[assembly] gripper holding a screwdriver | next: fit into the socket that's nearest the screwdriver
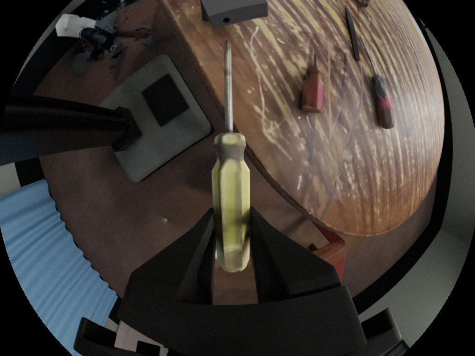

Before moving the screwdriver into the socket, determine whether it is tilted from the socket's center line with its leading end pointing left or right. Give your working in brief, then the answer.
Leading end at (227, 40)
50 mm back along its center line: (228, 103)
If it were straight, that would be at (249, 93)
The difference has a component of 25.0 px left
At about 1.67 px/mm, that's 25.0 / 1.67 = 15.0 mm
Its tail end leans asin(15.0 / 50) = 17° that way, so its leading end points right
Answer: right
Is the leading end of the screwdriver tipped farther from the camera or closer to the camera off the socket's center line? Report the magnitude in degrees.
closer, 8 degrees
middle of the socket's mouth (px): (226, 20)
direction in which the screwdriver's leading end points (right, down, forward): [-0.02, -0.99, -0.17]
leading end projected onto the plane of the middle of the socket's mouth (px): (219, 22)
